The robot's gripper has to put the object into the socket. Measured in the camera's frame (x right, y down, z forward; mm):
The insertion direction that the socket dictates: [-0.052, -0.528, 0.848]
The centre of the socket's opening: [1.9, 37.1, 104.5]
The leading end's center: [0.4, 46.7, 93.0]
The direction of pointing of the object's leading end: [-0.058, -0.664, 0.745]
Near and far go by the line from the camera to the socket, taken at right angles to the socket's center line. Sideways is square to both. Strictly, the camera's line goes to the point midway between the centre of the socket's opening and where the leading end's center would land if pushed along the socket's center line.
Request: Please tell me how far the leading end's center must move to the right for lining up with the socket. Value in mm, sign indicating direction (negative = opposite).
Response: 2.4

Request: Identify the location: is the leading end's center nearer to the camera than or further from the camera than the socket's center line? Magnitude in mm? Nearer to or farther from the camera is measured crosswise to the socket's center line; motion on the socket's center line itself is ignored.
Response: 2.0 mm further

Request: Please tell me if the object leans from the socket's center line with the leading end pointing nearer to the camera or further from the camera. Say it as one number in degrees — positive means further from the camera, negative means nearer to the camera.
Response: -10
